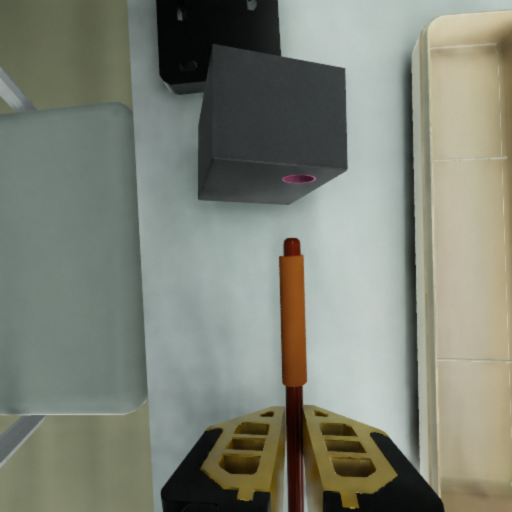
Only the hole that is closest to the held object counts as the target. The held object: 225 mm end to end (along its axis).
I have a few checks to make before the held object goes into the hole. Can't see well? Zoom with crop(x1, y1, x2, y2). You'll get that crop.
crop(170, 140, 350, 320)
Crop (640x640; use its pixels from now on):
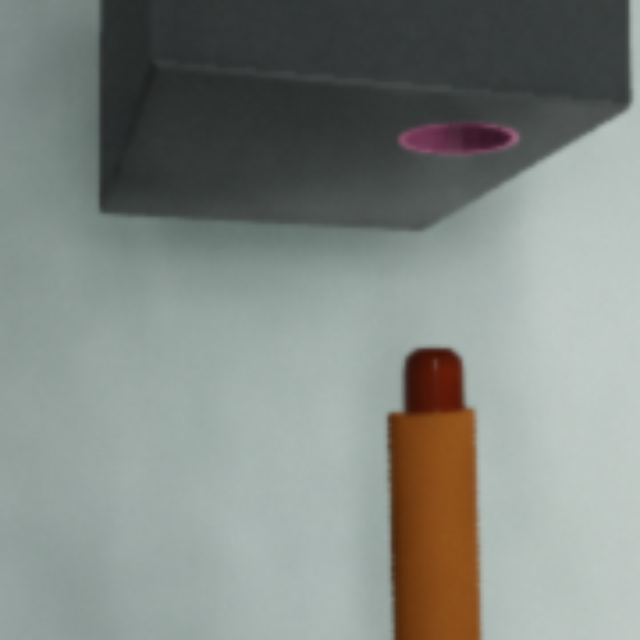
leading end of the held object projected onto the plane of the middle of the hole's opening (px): (430, 149)
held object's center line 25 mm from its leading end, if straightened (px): (435, 563)
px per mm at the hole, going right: 8.9

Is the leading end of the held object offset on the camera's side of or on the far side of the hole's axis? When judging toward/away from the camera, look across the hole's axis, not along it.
far side

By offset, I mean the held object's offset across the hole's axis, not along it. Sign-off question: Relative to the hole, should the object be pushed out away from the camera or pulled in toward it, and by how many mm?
In toward the camera, 3.6 mm

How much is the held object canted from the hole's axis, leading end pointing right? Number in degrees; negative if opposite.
0
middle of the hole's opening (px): (458, 139)
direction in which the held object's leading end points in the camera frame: [-0.02, -1.00, 0.00]
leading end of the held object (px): (432, 347)
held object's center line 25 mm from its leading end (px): (436, 562)

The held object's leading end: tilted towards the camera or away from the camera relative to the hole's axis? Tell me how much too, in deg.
towards, 3°
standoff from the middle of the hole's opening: 23.4 mm
